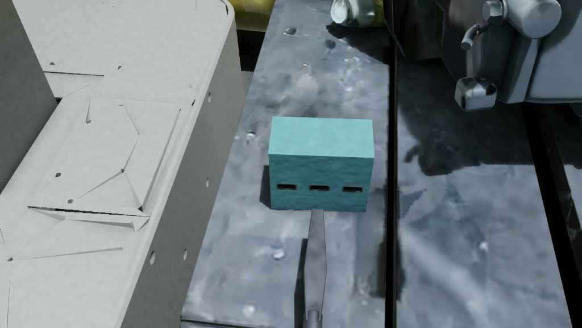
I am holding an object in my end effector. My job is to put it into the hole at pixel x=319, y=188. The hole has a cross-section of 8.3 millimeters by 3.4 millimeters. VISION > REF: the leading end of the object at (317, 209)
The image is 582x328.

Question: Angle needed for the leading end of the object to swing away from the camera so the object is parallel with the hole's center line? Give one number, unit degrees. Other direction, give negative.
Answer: 1.5
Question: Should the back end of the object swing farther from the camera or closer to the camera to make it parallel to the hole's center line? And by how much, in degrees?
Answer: 1.5° closer
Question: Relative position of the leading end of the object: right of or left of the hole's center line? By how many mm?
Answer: 1 mm left
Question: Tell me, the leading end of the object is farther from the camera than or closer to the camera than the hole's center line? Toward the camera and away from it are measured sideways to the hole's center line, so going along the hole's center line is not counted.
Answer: Closer
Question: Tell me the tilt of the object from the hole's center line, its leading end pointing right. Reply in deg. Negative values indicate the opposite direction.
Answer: 0.6
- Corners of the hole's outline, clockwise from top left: (310, 185), (328, 186), (328, 191), (310, 190)
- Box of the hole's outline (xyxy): [310, 185, 328, 191]
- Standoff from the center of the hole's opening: 19 mm
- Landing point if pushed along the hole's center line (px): (318, 175)
